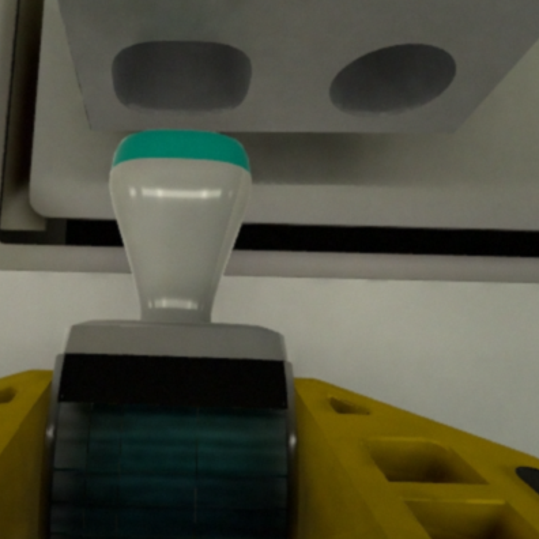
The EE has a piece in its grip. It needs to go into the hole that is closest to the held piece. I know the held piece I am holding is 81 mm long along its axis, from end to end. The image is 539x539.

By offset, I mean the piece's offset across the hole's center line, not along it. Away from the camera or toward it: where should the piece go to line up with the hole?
Away from it
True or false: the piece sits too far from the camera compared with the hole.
False
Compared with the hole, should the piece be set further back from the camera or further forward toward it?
Further back
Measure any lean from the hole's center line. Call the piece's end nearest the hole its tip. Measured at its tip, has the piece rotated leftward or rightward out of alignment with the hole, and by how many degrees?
Rightward, 2°
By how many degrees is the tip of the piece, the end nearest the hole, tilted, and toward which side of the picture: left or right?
2° to the right
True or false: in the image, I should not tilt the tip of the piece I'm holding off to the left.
False
